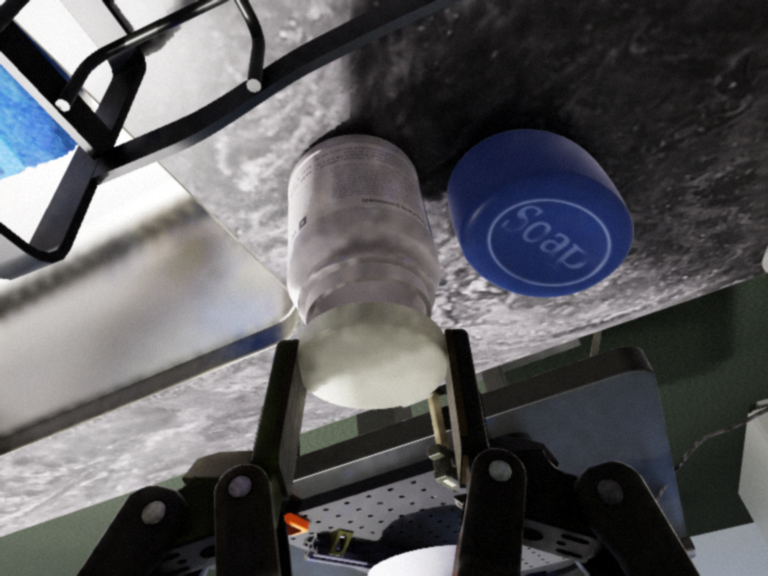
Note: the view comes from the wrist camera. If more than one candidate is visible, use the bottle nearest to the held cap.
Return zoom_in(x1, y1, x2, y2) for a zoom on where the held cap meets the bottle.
zoom_in(220, 170, 490, 440)
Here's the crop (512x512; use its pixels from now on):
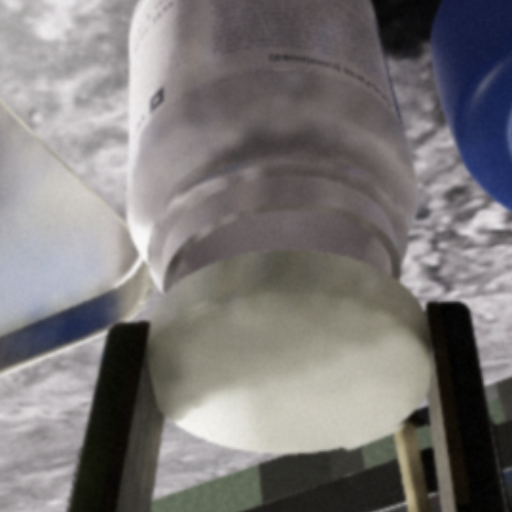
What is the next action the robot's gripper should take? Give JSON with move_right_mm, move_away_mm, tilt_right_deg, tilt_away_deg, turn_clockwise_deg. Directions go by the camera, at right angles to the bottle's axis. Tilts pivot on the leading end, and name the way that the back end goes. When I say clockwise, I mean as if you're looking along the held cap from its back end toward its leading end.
{"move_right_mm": 0.2, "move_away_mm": -4.5, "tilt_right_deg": 5, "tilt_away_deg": 1, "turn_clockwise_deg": 0}
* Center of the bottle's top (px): (283, 285)
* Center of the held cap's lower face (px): (288, 340)
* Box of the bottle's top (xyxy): [162, 203, 401, 353]
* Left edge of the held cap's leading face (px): (148, 347)
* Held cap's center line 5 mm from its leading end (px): (288, 367)
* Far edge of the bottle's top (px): (291, 353)
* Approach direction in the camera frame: [-0.11, -0.74, 0.66]
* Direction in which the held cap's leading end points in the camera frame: [-0.02, -0.74, 0.68]
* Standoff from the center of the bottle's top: 7 mm
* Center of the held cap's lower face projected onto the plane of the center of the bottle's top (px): (284, 302)
